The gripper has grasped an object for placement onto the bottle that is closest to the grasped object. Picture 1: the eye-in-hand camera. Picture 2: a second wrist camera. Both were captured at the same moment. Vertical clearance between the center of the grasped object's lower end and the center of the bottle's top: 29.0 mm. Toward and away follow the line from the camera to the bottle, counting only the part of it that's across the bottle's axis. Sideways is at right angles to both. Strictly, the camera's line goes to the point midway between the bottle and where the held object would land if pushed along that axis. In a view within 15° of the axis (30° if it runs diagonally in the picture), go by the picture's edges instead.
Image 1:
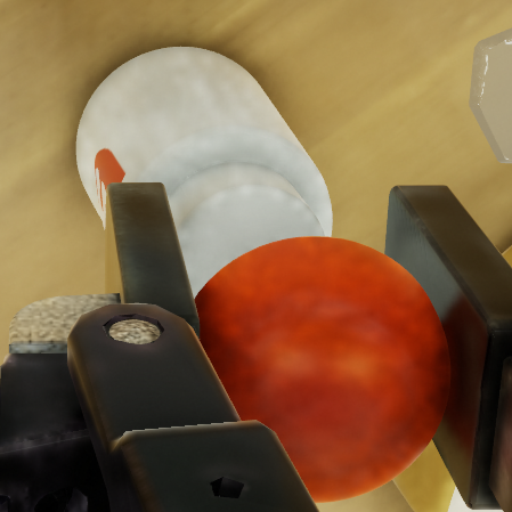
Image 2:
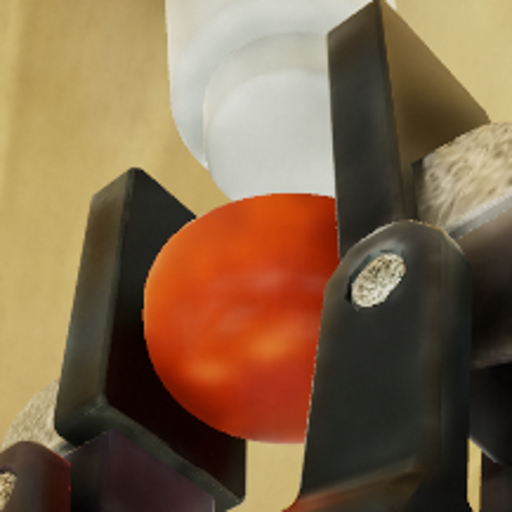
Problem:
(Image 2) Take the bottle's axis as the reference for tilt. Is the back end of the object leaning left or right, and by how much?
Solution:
Left, 3°

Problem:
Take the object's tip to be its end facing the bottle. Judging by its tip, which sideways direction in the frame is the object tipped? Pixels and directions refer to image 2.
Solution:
Right

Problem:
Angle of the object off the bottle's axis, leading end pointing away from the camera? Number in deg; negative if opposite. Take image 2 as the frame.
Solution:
-5

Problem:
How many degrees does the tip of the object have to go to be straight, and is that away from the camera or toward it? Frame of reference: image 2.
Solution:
5°, away from the camera

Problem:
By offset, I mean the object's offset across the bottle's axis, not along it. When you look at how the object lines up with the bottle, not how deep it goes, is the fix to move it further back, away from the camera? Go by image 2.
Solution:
Yes
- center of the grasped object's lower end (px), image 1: (306, 354)
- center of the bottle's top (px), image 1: (249, 264)
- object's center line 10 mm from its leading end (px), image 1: (325, 405)
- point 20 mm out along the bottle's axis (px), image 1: (291, 333)
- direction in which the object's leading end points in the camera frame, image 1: [-0.02, -0.28, 0.96]
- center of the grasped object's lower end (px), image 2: (289, 298)
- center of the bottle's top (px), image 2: (293, 150)
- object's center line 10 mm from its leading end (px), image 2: (290, 372)
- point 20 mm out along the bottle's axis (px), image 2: (303, 250)
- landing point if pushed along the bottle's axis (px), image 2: (276, 144)
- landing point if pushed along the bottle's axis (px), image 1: (242, 250)

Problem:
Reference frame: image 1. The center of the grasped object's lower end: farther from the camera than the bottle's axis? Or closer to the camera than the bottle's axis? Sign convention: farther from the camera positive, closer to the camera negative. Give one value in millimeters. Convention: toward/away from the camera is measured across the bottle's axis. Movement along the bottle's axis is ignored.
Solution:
-2

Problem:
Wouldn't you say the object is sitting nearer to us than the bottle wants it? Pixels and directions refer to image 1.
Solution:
Yes
